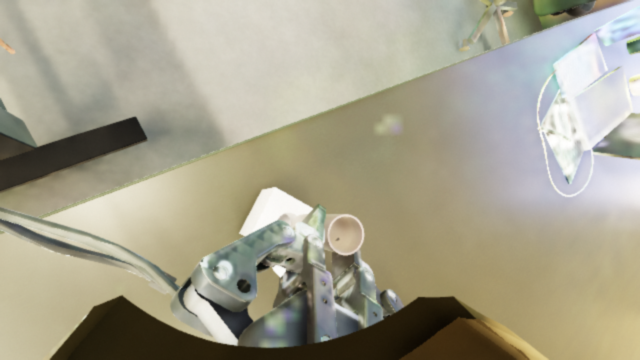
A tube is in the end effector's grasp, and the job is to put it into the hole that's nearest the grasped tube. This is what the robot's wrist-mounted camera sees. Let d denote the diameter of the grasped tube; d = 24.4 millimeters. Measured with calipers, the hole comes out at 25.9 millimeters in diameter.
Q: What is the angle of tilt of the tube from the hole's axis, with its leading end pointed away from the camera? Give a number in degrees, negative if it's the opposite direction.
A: 7
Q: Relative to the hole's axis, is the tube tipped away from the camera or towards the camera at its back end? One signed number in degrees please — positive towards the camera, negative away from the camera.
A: 7
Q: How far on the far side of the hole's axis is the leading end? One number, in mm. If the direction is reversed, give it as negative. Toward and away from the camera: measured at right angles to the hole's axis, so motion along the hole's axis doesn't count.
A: 2.9
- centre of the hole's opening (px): (288, 225)
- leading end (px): (303, 227)
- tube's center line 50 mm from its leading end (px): (323, 231)
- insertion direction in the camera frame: [-0.45, 0.09, 0.89]
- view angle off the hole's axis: 21°
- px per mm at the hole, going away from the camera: 1.0
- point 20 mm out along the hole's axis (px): (296, 227)
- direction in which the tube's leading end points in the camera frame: [-0.34, 0.11, 0.93]
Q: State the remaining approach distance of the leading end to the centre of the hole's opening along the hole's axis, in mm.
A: Can't tell exactly from this far: about 20 to 50 mm. A closer look would help.
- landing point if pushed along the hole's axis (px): (291, 226)
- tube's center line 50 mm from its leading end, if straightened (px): (330, 232)
